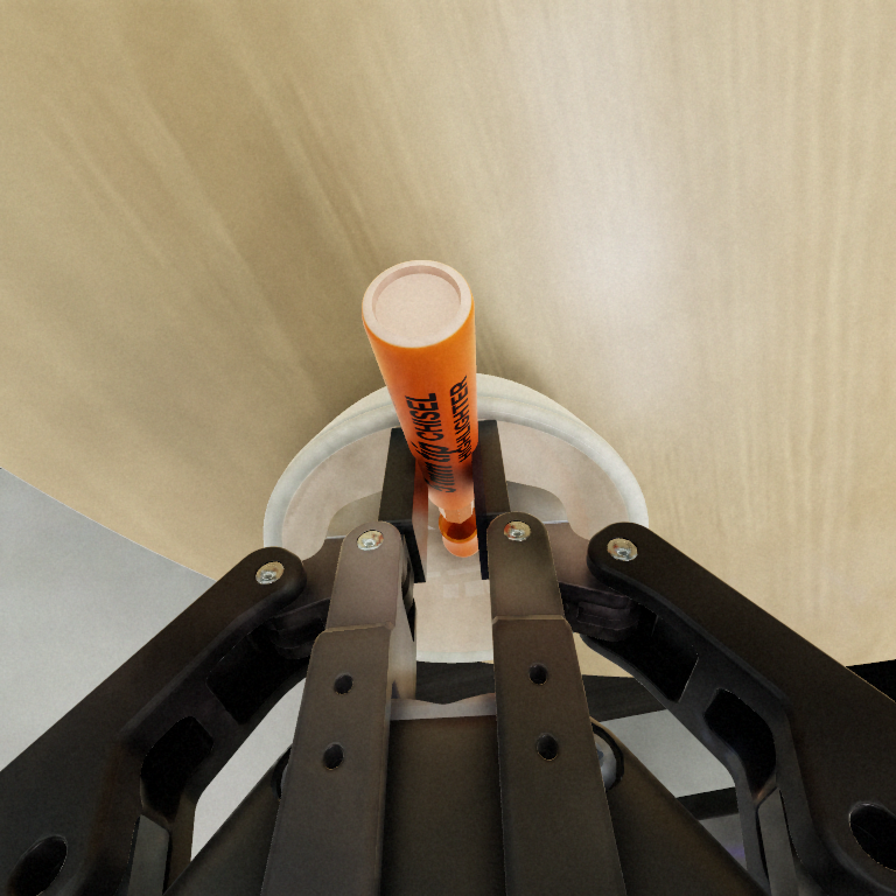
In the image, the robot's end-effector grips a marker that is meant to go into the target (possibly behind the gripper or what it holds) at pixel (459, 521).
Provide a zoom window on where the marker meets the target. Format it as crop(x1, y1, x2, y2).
crop(420, 450, 540, 570)
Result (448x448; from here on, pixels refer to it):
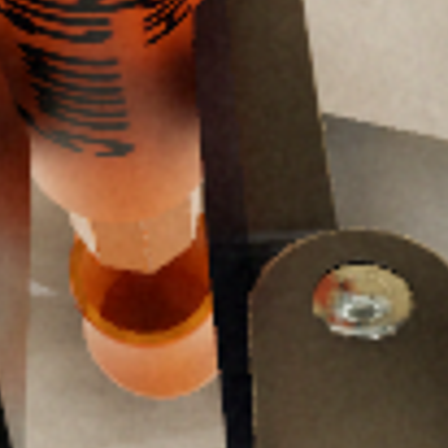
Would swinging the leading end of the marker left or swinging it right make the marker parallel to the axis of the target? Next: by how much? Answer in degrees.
0°
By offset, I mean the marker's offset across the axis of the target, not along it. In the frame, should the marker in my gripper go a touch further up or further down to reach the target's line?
down
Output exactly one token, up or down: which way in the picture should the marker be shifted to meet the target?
down
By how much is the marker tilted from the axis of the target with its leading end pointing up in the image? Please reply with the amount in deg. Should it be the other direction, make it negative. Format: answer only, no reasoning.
0
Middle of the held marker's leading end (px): (136, 210)
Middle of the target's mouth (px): (146, 266)
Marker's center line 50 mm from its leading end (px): (102, 28)
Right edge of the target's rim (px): (214, 265)
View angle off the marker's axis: 16°
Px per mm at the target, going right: 9.0
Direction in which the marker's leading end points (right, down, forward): [0.07, 0.39, 0.92]
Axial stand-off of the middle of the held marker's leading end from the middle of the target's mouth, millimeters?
Unclear from nearly end-on: roughly 9 to 29 mm. A side view would settle it.
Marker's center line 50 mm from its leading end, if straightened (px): (97, 29)
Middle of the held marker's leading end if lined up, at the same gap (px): (137, 228)
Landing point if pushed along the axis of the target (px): (145, 250)
